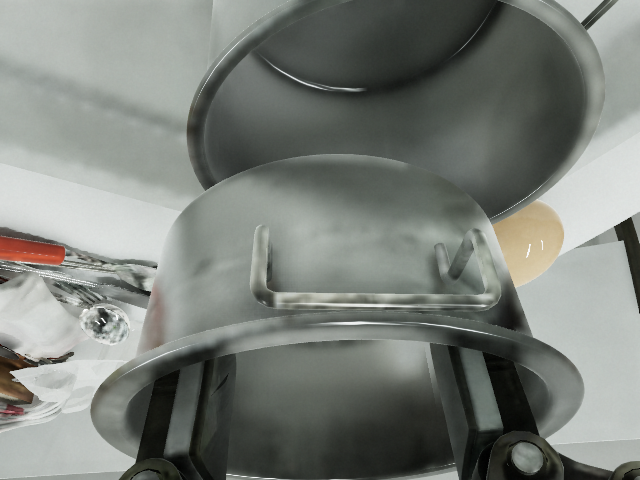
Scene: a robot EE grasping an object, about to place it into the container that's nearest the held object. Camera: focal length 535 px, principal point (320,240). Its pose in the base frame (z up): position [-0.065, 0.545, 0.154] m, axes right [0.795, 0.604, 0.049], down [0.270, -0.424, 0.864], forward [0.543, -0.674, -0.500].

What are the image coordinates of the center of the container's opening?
(390,158)
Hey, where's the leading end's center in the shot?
(328,262)
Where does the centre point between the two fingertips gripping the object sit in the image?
(330,314)
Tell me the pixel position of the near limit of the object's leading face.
(306,150)
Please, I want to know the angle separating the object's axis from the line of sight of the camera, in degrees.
56
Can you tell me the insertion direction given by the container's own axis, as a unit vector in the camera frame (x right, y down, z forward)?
[-0.05, -0.86, 0.50]
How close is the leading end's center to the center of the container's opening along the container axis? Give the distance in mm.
14.7 mm
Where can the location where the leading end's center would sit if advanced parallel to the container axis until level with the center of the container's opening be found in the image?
(325,216)
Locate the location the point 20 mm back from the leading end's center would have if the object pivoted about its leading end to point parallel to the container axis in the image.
(332,333)
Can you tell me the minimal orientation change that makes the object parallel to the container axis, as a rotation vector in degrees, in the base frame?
[5, 5, 0]
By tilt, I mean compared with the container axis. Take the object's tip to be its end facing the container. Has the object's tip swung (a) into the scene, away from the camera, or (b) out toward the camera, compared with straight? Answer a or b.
a
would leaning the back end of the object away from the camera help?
yes
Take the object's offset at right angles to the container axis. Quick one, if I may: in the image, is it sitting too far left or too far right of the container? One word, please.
left
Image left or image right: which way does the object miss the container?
Image left
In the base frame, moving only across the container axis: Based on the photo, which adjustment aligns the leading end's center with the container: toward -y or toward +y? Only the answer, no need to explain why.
+y
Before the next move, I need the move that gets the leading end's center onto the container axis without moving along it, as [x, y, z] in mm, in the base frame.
[-2.6, 29.0, 0.0]
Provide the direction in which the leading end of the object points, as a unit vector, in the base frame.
[0.08, -0.08, -0.99]
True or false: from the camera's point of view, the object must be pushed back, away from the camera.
False
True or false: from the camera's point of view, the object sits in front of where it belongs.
False
